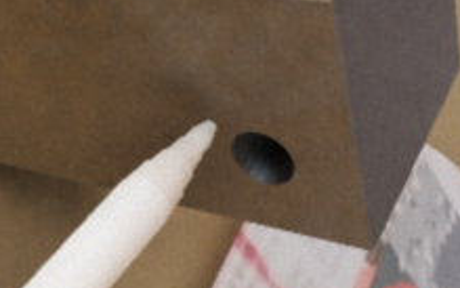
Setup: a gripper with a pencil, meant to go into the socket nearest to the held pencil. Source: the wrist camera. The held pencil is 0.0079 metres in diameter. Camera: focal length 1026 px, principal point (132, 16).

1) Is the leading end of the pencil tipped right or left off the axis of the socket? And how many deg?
Right, 5°

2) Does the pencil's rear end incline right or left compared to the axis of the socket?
Left

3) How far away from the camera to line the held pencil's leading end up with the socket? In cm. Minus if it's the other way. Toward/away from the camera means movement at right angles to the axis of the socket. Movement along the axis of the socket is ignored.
0.28
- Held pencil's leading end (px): (212, 123)
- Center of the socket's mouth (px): (262, 158)
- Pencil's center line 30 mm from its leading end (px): (89, 263)
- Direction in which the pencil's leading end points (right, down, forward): [0.57, -0.52, 0.63]
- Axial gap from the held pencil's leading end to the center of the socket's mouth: 0.21 cm
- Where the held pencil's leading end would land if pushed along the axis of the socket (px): (218, 114)
